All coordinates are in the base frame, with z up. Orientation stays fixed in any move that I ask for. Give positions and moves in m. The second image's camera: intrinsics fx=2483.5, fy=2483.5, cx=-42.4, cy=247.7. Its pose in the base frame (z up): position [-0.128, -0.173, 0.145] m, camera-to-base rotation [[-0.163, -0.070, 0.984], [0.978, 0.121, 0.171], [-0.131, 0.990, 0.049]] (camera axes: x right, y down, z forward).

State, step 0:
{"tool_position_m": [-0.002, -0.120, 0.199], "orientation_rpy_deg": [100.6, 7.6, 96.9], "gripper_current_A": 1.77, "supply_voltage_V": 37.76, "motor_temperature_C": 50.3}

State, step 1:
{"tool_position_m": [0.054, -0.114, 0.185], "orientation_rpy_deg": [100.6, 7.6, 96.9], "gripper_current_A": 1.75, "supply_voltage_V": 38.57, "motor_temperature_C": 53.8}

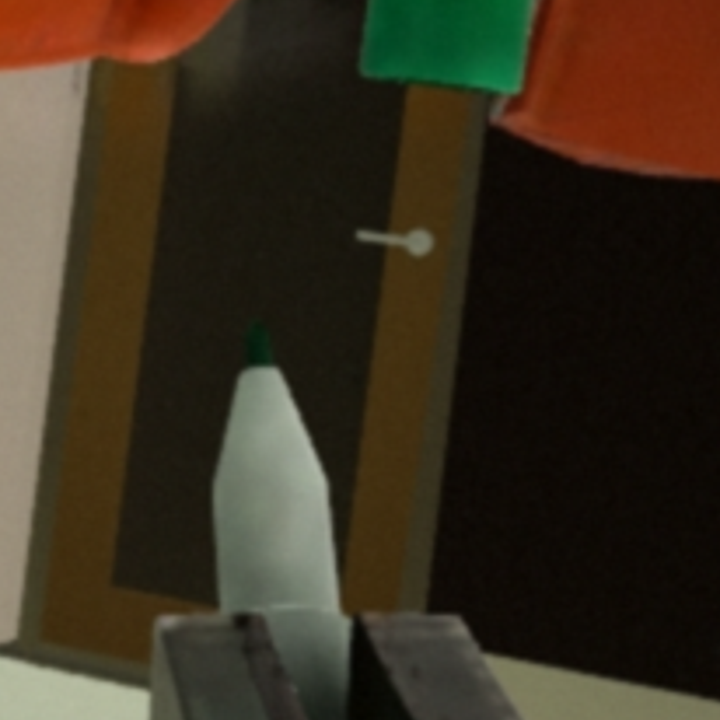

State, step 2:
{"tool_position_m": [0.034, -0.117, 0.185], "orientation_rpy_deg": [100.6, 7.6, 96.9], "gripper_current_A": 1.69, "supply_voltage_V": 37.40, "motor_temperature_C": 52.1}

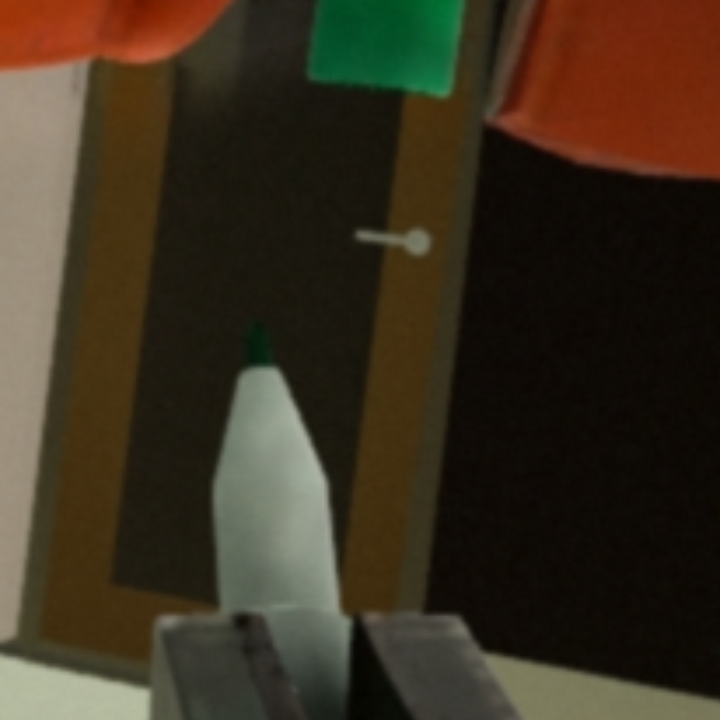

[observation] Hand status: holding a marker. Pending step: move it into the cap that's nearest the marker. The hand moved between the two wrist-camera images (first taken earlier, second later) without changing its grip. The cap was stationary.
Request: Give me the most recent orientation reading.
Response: [100.6, 7.6, 96.9]
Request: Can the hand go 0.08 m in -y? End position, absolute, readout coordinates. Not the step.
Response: [0.034, -0.197, 0.185]
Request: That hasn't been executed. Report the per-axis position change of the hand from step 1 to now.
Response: [-0.020, -0.003, 0.000]
